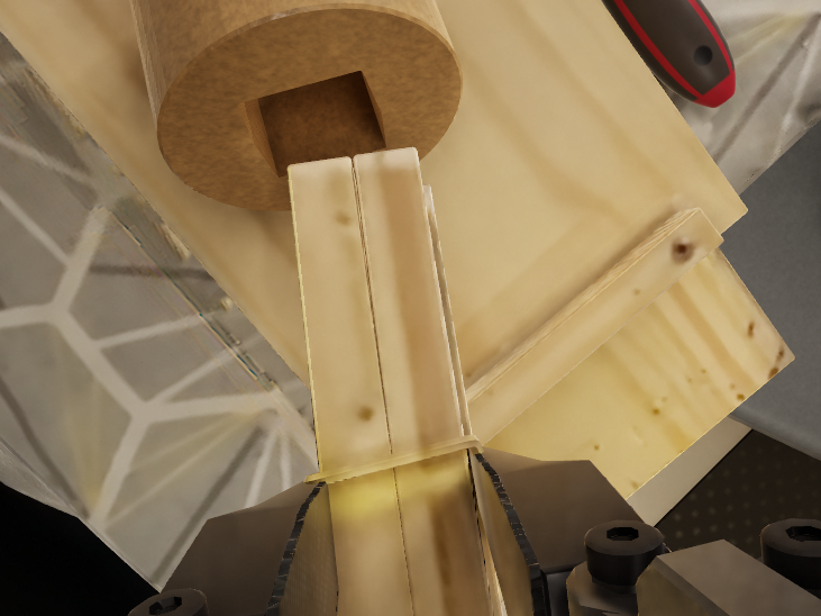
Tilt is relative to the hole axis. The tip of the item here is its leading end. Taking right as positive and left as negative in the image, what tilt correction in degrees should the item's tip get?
-8°
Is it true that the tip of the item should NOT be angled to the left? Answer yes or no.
no
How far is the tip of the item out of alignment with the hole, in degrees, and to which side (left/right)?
8 degrees, right
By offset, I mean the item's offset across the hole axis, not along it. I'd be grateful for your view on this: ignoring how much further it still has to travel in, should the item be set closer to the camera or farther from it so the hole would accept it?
farther
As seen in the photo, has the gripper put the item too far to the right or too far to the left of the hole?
It has put it too far to the right.
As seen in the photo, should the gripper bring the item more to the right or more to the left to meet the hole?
It should bring it more to the left.
